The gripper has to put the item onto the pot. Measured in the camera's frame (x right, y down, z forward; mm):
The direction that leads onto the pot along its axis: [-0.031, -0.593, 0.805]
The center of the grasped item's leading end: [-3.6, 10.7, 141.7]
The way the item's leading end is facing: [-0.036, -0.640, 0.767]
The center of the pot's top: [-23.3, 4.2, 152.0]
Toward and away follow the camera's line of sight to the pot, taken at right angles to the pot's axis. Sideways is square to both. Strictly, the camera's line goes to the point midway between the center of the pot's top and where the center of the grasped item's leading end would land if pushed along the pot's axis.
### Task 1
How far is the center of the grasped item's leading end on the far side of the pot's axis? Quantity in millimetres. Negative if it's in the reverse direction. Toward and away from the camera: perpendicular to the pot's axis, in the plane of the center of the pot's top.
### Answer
-2.9
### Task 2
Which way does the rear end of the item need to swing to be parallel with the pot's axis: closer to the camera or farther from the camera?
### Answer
closer
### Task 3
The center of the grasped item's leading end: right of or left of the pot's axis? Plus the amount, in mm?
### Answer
19.1 mm right
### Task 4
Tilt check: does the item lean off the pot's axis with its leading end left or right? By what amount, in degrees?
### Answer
1° left
